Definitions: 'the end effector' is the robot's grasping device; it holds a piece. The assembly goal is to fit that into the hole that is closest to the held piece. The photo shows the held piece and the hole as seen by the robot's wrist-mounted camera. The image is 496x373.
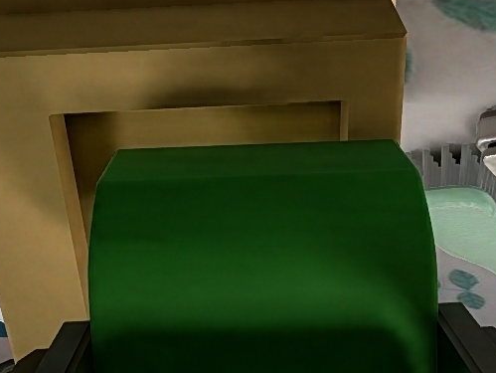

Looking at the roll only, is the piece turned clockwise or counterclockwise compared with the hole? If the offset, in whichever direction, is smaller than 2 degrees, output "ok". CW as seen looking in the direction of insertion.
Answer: ok
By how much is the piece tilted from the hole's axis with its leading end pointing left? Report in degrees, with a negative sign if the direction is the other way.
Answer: -1
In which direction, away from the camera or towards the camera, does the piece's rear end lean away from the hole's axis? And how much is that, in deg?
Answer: 18 degrees towards
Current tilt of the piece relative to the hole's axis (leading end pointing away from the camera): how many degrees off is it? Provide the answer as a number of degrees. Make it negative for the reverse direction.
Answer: 18
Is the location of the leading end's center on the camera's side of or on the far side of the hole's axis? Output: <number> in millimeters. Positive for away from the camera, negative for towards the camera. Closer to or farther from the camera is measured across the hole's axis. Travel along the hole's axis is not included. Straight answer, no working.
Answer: 4
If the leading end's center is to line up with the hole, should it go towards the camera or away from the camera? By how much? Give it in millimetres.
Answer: 4 mm towards
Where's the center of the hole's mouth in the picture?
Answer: (208, 226)
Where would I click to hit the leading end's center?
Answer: (260, 276)
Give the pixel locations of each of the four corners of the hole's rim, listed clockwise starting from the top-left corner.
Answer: (47, 114), (348, 99), (343, 321), (90, 333)
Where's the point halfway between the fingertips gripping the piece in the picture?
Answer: (265, 363)
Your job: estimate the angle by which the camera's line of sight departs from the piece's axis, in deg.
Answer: 24
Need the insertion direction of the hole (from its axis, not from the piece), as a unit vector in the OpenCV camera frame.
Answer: [-0.02, -0.48, 0.88]
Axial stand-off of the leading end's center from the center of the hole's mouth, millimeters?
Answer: 13 mm
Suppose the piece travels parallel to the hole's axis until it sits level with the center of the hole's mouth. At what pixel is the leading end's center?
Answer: (258, 240)
